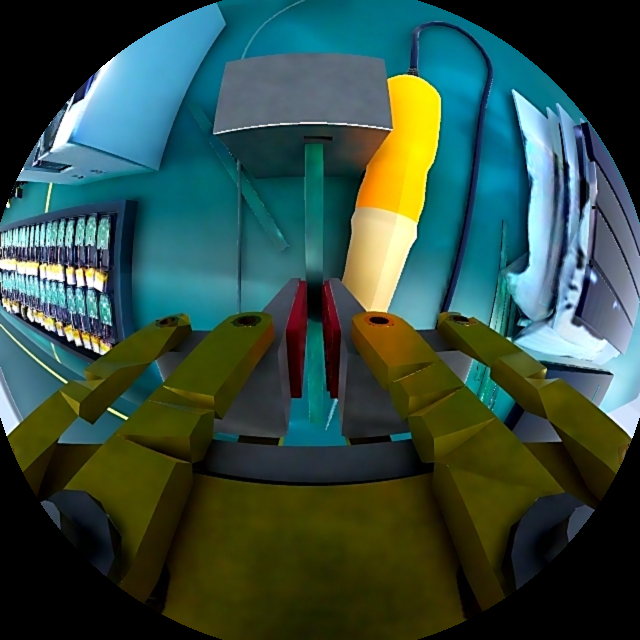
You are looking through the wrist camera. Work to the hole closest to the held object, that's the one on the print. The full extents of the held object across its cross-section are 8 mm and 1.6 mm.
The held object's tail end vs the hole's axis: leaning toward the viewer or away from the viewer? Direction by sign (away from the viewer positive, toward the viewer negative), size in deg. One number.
3
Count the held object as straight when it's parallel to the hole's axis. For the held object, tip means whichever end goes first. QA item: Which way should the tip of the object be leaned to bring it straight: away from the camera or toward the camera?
The tip should be leaned 3° away from the camera.
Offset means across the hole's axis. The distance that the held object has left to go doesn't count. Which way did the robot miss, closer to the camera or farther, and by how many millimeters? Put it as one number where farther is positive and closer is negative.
+3.6 mm
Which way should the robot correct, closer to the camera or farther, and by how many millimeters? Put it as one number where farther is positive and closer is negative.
-3.6 mm
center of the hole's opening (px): (318, 139)
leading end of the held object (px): (314, 143)
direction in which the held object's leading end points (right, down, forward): [0.00, -0.93, -0.36]
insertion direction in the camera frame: [0.00, -0.95, -0.31]
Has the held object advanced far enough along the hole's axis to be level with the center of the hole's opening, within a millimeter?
yes
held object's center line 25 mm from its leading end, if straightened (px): (313, 193)
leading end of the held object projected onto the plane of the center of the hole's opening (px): (314, 142)
